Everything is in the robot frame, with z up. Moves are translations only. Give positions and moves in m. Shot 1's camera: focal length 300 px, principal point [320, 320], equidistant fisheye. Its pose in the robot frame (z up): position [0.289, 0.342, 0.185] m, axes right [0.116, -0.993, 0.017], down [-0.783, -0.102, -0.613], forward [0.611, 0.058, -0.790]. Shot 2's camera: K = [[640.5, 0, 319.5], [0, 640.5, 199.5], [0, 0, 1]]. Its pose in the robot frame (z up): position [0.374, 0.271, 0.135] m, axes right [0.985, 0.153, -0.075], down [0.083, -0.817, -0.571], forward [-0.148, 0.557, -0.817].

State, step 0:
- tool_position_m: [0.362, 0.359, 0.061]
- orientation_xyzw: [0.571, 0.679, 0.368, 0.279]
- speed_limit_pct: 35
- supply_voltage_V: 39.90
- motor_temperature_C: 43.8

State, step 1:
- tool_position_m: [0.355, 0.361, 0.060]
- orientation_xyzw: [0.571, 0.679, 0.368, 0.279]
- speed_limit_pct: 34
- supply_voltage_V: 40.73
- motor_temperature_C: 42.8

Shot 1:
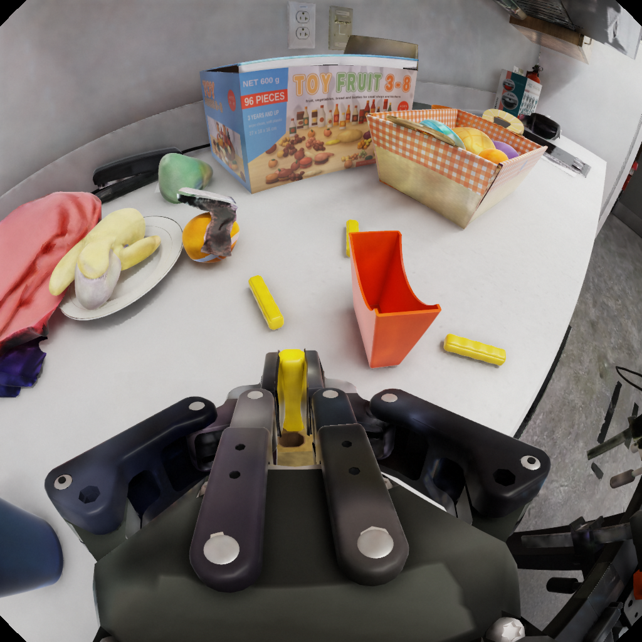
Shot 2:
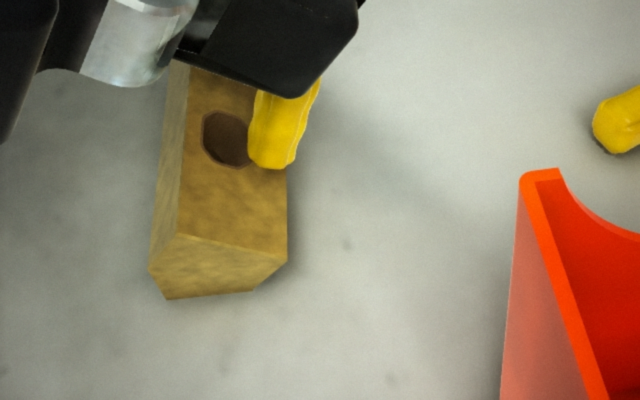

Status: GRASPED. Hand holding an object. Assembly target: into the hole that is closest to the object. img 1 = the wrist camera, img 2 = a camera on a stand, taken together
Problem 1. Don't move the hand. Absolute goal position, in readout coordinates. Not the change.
[0.355, 0.361, 0.060]
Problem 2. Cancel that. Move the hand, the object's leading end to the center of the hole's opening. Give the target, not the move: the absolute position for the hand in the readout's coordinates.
[0.346, 0.361, 0.063]
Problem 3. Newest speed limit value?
34%
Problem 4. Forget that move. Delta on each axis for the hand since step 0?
[-0.007, 0.002, -0.001]
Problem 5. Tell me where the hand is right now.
[0.355, 0.361, 0.060]
